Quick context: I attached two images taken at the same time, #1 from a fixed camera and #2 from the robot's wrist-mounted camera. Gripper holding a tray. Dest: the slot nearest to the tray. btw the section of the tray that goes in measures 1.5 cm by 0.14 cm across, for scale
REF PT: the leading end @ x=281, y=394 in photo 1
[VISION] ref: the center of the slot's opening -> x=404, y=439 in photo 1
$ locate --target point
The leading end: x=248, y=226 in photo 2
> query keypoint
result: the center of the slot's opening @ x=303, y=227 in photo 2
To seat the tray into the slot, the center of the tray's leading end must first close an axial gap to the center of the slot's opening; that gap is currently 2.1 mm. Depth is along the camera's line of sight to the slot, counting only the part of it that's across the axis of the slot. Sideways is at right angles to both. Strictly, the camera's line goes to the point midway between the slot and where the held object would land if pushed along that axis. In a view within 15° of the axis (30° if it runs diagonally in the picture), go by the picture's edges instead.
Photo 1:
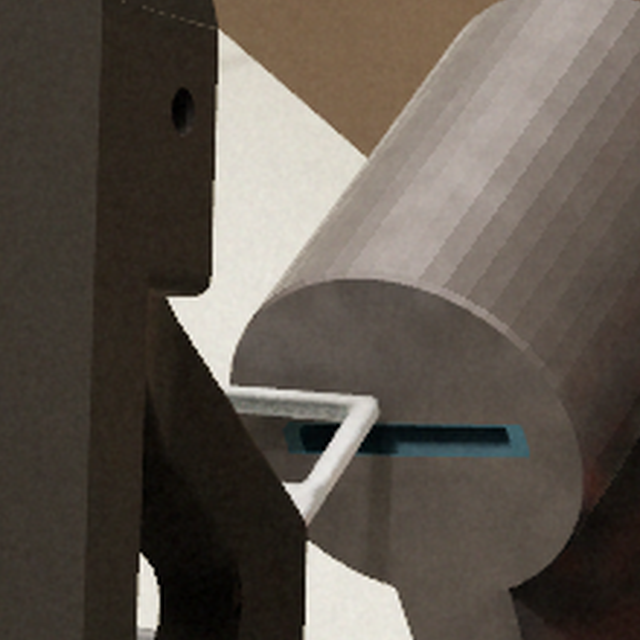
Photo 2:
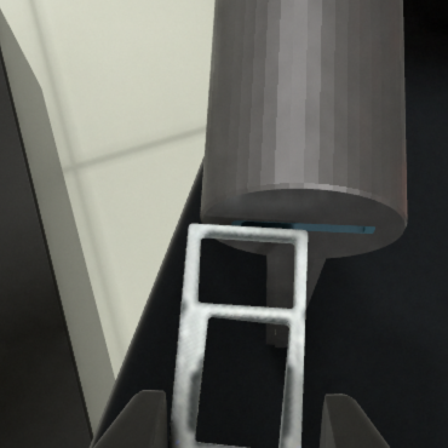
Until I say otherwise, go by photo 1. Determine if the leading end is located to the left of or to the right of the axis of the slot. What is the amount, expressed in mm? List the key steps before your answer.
Leading end at x=281, y=394, slot at x=404, y=439
Gap along the axis ≈ 2.1 mm
Pushed straight in, it lands at x=294, y=377
Its miss has a component of 126.2 px to the left
Scale that way ≈ 14.79 px/mm
Offset = 126.2 / 14.79 = 8.5 mm
Answer: 8.5 mm left
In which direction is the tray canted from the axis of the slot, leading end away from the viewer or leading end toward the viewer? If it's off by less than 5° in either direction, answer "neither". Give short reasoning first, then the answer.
Leading end at x=281, y=394
20 mm back along its center line: x=163, y=570
If it were straight, that would be at x=161, y=563
The difference has a component of 4.8 px away from the viewer
At about 10.88 px/mm, that's 4.8 / 10.88 = 0.4 mm
Its tail end leans asin(0.4 / 20) = 1° that way, so its leading end points toward the viewer
Answer: neither
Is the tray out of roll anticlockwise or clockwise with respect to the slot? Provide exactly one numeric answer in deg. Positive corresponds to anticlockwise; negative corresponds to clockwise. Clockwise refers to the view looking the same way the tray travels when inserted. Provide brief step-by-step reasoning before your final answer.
Across its leading end, its midline runs from x=184, y=386 to x=380, y=403
Matched to the slot, that would run from x=186, y=393 to x=378, y=395
So it's rolled about 5° clockwise
Answer: -5
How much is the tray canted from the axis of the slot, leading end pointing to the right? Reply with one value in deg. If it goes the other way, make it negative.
-1
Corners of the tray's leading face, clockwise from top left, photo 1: x=182, y=378, x=378, y=396, x=381, y=410, x=186, y=393
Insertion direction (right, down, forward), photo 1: [0.38, -0.57, 0.73]
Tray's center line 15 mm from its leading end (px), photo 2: x=242, y=348
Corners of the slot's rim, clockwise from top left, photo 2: x=241, y=221, x=366, y=226, x=363, y=232, x=241, y=227
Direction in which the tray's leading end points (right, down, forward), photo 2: [0.04, -0.93, 0.35]
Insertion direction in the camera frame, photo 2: [0.04, -0.92, 0.38]
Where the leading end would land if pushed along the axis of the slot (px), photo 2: x=249, y=210
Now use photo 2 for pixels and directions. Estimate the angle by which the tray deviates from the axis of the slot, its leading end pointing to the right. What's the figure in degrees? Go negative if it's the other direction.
0
